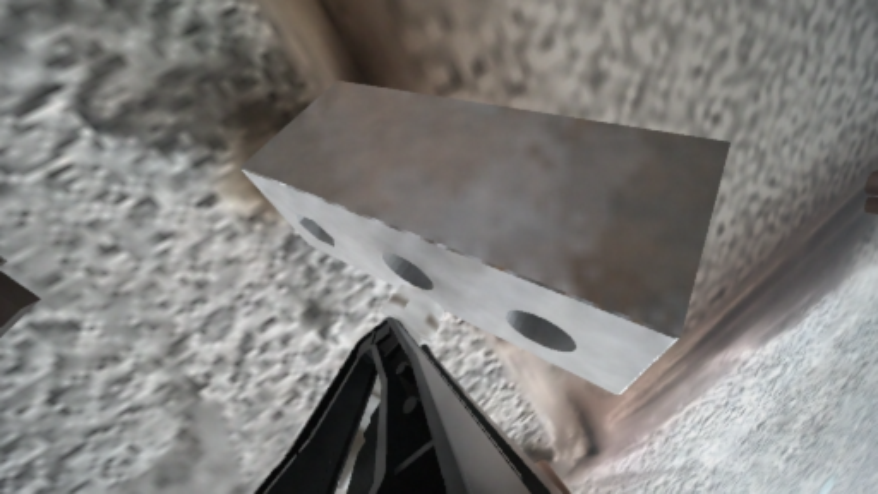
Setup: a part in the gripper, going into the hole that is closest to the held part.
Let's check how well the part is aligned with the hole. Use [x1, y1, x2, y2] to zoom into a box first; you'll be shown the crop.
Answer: [370, 170, 550, 350]
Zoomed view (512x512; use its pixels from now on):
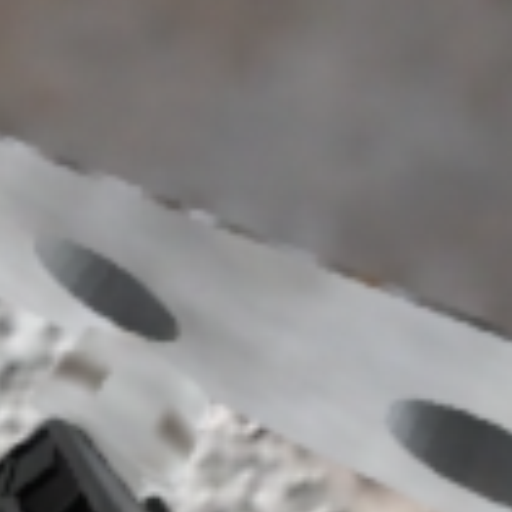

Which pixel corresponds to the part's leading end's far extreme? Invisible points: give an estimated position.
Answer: (136, 380)

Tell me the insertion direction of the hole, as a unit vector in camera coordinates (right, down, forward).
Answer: [0.51, -0.76, 0.40]

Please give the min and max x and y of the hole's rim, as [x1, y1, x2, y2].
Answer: [33, 235, 178, 342]

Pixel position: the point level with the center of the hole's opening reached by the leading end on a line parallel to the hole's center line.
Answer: (174, 327)

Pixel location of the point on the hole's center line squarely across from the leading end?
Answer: (78, 329)

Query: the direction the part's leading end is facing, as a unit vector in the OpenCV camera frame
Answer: [0.50, -0.77, 0.39]

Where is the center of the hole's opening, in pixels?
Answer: (105, 290)

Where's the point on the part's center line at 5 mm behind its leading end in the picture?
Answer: (124, 405)

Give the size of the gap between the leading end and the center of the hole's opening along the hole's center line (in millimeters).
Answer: 5.6 mm

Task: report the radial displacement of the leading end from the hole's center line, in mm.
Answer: 9.6 mm
